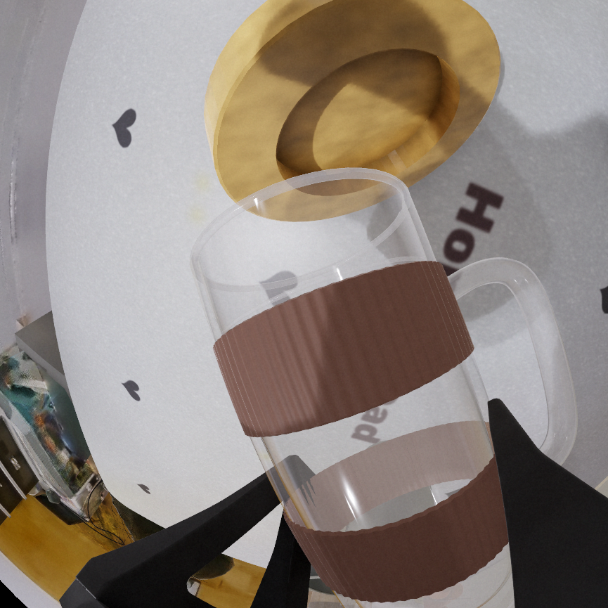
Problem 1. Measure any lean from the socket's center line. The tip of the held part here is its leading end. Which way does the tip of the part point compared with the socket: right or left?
Right
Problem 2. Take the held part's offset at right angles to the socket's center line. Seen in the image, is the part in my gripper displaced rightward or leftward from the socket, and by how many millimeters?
Leftward, 37.8 mm
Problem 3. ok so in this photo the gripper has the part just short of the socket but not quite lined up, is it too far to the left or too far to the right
too far to the left
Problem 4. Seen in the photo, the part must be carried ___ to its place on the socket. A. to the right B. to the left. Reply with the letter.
A
